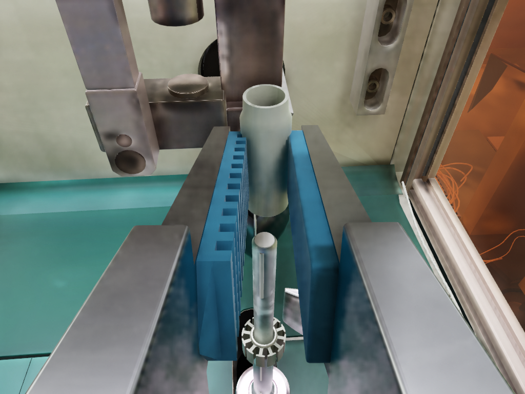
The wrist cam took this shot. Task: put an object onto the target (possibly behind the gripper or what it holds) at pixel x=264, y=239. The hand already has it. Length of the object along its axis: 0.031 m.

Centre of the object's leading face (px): x=266, y=202
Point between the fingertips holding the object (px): x=266, y=162
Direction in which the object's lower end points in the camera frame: [0.02, 0.71, 0.71]
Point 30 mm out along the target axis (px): x=265, y=159
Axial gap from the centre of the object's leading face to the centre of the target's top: 17.7 mm
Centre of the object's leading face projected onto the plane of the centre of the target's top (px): x=266, y=245
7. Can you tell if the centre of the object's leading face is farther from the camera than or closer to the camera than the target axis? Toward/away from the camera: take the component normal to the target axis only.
Closer
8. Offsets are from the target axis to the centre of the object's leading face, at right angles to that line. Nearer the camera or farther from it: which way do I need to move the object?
Farther from it.
